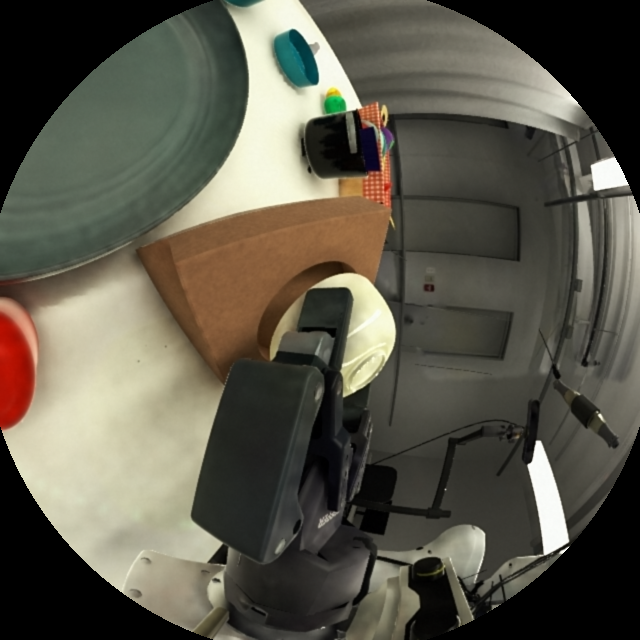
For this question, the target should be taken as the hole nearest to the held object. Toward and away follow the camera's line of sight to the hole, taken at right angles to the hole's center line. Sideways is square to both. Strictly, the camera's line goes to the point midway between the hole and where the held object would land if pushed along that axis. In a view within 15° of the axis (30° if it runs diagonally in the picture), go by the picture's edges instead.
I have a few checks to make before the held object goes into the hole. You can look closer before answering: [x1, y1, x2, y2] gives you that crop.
[210, 240, 390, 420]
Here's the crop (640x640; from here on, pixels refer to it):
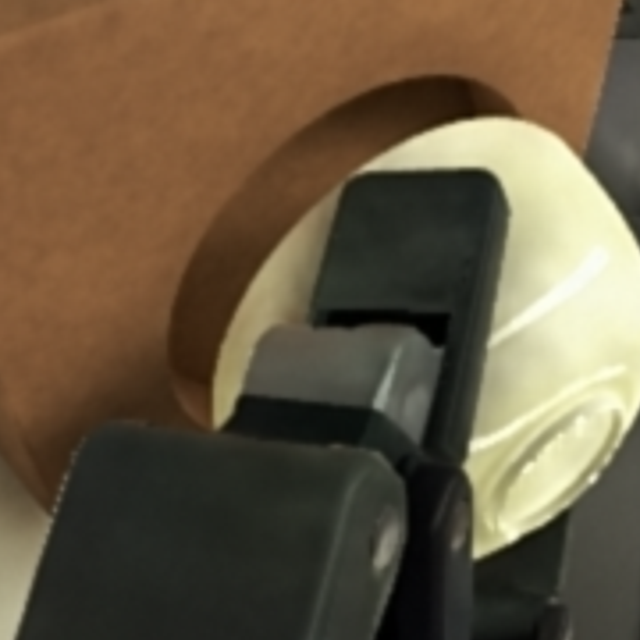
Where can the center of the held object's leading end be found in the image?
(419, 326)
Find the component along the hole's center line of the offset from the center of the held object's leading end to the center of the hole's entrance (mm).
14.7
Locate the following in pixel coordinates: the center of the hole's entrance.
(370, 279)
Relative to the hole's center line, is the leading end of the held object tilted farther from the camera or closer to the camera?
farther
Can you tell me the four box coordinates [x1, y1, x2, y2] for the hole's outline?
[168, 74, 532, 440]
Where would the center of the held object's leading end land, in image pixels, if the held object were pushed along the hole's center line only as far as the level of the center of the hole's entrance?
(370, 277)
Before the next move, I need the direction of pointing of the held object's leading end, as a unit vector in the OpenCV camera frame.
[-0.57, -0.57, 0.59]
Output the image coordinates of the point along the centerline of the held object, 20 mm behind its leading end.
(491, 400)
